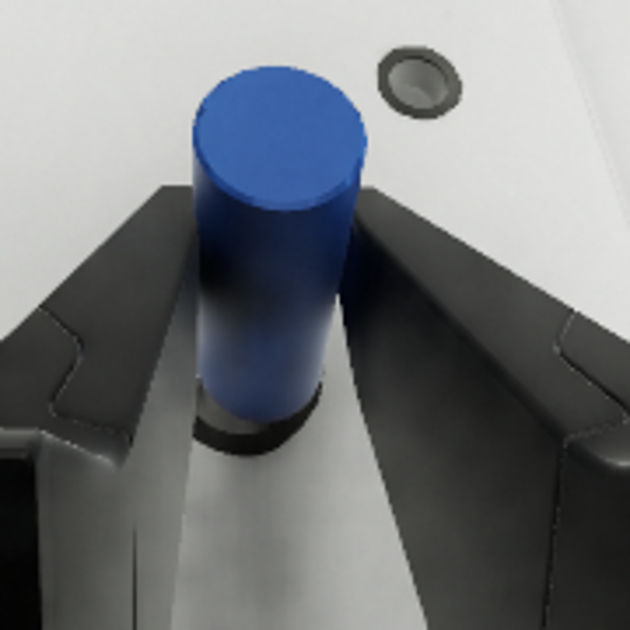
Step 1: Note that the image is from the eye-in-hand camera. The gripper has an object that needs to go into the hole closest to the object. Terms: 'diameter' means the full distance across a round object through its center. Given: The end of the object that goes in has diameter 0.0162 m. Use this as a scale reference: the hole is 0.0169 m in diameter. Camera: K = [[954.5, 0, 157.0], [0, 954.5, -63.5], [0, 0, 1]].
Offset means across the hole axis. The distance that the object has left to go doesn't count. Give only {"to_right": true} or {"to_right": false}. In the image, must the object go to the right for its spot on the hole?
{"to_right": false}

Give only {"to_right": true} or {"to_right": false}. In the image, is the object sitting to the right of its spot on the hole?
{"to_right": true}

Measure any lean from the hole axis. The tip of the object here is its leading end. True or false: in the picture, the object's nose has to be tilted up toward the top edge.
True

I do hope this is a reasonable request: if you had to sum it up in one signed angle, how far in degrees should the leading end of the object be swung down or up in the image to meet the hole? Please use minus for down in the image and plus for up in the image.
+12°
